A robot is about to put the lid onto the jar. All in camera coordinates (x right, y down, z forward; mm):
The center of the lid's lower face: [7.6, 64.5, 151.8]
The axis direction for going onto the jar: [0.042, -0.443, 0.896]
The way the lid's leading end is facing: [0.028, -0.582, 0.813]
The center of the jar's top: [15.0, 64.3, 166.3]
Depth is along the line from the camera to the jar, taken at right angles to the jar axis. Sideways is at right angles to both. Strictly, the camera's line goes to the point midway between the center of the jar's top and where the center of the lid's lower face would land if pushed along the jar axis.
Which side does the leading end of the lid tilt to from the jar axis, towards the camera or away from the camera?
Towards
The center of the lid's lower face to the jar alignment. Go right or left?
Right
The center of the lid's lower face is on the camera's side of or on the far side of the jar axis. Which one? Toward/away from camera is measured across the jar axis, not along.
Camera's side
